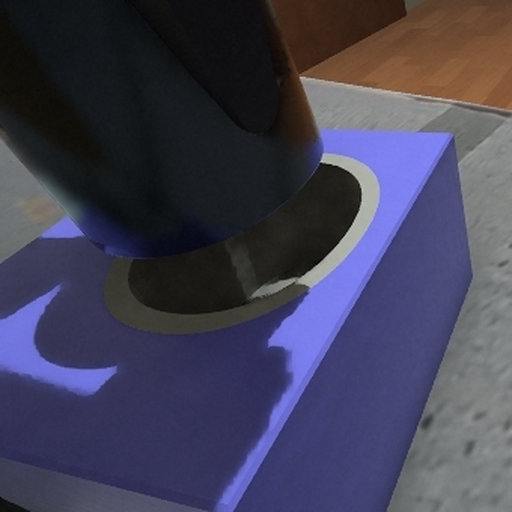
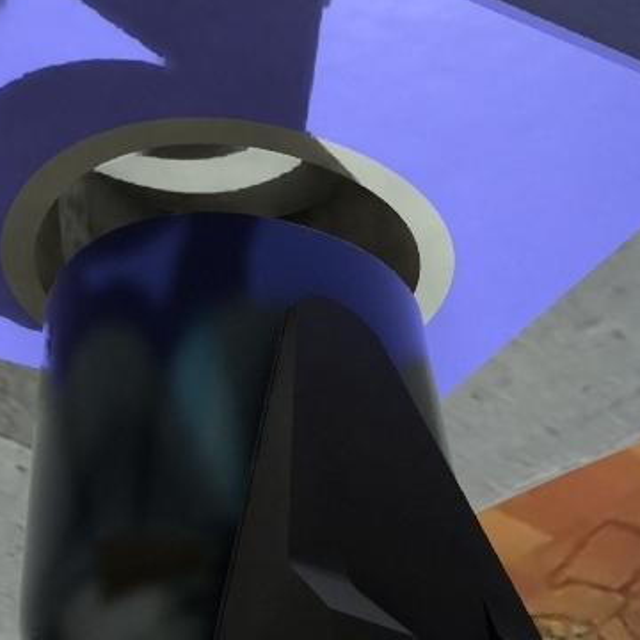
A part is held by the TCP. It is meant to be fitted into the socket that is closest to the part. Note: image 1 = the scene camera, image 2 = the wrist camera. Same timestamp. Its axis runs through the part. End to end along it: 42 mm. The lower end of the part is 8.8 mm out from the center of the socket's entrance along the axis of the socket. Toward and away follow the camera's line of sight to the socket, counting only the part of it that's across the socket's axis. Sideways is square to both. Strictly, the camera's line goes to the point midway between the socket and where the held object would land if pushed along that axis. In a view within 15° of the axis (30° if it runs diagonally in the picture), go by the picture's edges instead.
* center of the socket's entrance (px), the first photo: (253, 224)
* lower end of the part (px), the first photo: (216, 179)
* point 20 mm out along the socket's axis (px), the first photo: (188, 105)
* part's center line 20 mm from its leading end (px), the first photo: (133, 35)
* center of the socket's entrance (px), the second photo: (227, 273)
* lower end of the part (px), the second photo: (234, 329)
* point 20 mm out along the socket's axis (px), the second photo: (237, 438)
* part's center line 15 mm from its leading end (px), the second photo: (242, 464)
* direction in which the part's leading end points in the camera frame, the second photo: [0.01, -0.71, 0.71]
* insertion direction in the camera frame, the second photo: [0.01, -0.72, 0.70]
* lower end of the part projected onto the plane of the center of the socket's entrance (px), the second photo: (229, 261)
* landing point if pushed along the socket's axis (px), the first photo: (242, 225)
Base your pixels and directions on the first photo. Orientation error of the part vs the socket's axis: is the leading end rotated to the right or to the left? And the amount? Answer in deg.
right, 0.7°
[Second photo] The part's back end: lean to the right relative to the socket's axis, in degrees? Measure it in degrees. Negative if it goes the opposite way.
0.0
